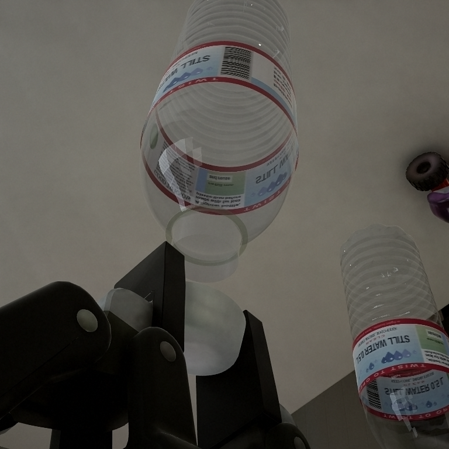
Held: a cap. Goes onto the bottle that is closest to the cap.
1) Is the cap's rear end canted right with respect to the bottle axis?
No
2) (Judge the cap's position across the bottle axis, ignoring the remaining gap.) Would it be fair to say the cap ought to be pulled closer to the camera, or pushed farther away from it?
pushed
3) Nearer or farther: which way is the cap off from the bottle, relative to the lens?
Nearer
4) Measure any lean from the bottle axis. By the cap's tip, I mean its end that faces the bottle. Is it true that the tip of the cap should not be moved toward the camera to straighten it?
Yes
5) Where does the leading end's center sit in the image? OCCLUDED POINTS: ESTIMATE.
(195, 313)
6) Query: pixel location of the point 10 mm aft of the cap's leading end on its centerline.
(186, 344)
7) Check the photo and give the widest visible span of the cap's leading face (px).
102
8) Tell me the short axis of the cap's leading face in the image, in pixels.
59
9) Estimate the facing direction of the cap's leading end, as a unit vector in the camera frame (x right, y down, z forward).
[0.19, -0.68, 0.71]
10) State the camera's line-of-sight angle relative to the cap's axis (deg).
56
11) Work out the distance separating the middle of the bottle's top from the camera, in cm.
15.9 cm
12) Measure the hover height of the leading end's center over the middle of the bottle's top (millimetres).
25
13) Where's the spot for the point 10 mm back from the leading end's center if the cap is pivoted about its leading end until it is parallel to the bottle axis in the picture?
(191, 344)
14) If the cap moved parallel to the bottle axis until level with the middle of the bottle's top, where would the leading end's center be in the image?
(204, 250)
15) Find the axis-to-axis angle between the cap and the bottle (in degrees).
8
